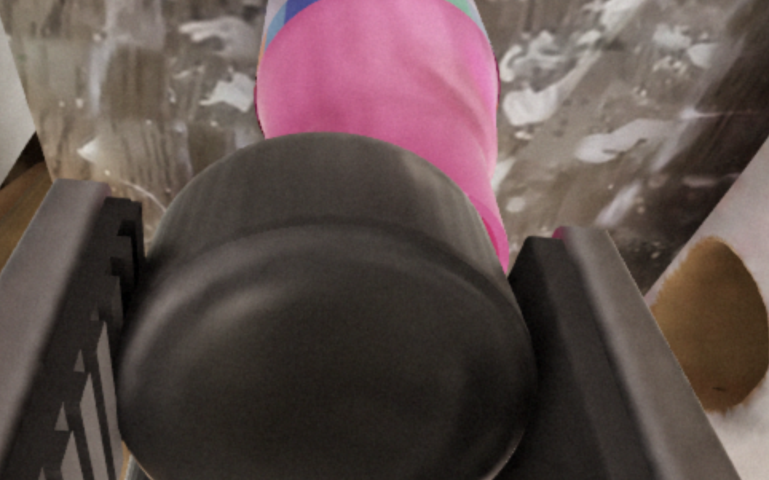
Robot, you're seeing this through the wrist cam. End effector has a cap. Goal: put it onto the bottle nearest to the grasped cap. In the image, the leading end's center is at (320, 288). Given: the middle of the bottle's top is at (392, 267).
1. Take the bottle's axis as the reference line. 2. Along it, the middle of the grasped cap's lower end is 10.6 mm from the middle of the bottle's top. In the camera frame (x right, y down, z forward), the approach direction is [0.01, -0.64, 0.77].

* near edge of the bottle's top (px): (392, 176)
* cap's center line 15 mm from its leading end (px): (324, 394)
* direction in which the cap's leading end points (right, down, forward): [-0.01, -0.46, 0.89]
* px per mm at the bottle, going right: 8.2

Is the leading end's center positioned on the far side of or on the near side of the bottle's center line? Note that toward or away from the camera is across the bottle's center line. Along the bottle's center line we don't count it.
near side

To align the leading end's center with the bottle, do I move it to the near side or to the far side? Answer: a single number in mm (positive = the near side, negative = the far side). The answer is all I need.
-8.3

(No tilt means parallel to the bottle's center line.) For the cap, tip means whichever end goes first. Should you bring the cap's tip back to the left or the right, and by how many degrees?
The right, 2°

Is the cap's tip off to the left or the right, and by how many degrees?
The left, 2°

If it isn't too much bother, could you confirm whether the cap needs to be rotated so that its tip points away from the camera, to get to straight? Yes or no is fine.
No

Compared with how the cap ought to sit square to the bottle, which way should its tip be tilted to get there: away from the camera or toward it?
Toward it
